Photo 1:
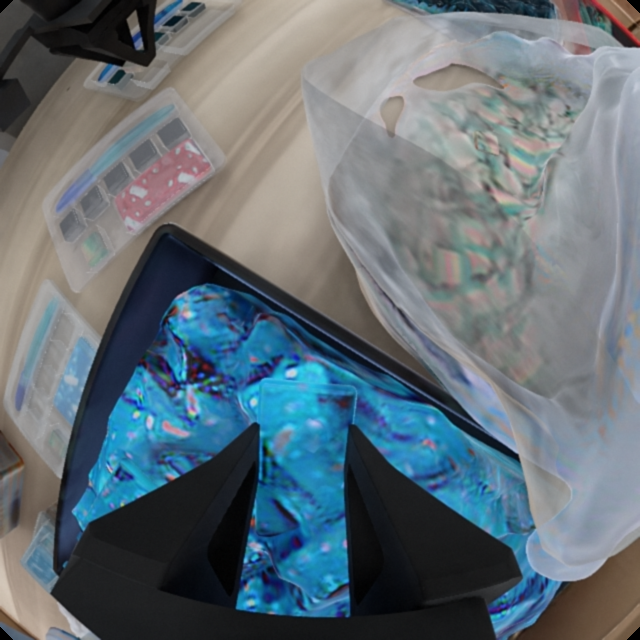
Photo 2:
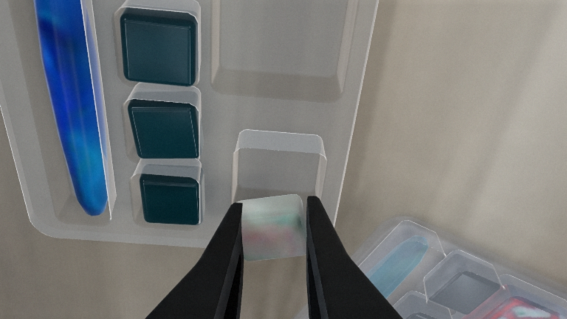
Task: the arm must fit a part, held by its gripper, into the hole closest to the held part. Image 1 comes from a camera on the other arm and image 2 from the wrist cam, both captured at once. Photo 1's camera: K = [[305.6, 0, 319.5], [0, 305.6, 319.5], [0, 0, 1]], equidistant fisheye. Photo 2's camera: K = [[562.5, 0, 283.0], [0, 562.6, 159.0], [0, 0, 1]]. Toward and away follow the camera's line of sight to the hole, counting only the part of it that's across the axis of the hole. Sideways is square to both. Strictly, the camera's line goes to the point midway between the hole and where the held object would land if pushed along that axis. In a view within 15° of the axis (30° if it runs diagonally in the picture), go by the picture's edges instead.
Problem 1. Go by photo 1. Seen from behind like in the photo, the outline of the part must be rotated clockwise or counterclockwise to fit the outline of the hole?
clockwise

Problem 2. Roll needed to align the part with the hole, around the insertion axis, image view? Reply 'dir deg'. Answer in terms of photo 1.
cw 15

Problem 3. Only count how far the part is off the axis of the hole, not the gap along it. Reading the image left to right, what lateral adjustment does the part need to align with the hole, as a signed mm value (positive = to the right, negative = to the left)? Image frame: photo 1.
+4.0 mm

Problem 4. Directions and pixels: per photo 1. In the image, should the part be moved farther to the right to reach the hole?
Yes
